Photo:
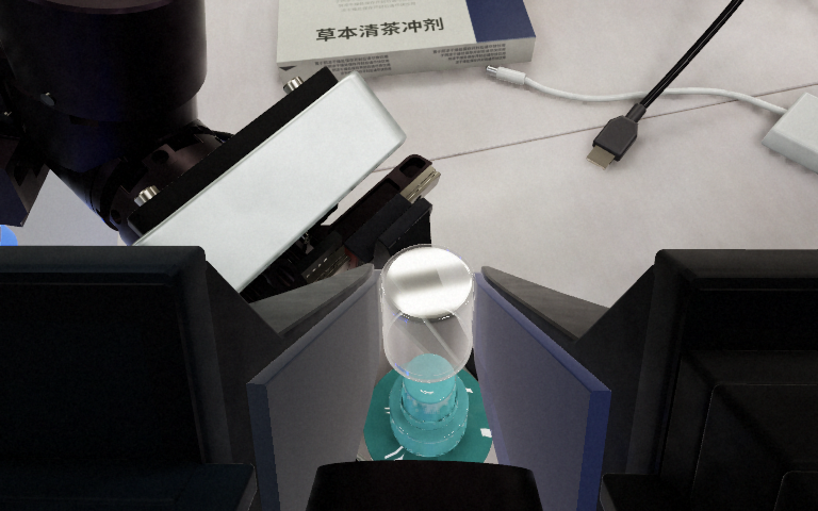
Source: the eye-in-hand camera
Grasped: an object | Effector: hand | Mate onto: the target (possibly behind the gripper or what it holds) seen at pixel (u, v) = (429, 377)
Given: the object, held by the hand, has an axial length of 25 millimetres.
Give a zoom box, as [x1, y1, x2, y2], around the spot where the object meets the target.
[340, 250, 520, 430]
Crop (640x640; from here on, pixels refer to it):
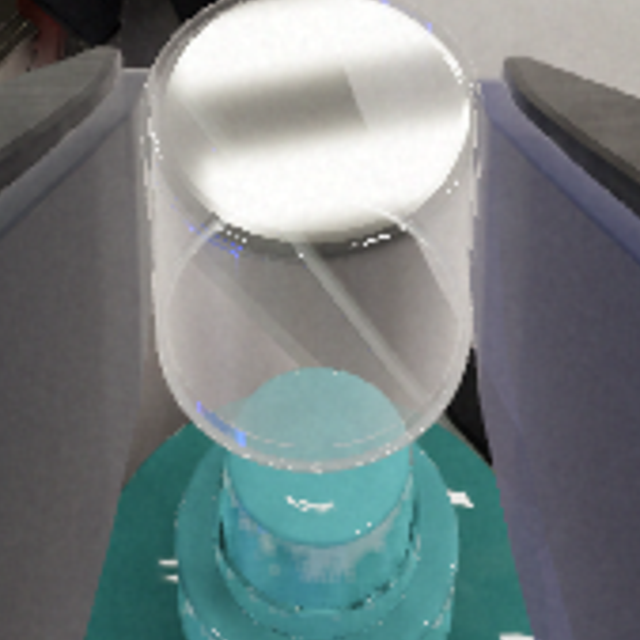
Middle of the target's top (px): [318, 452]
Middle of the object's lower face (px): [312, 326]
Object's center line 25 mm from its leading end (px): [312, 108]
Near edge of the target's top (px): [319, 547]
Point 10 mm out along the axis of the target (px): [317, 409]
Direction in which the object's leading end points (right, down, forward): [0.03, 0.61, 0.79]
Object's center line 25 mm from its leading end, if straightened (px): [310, 153]
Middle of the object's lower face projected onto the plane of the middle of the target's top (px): [314, 453]
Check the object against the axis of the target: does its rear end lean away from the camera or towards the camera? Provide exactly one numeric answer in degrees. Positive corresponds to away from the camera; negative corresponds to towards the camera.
7
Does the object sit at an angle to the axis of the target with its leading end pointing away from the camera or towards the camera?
Towards
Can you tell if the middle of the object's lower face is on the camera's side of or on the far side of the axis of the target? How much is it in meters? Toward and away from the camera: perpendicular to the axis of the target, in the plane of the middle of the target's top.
Camera's side, 0.0001 m
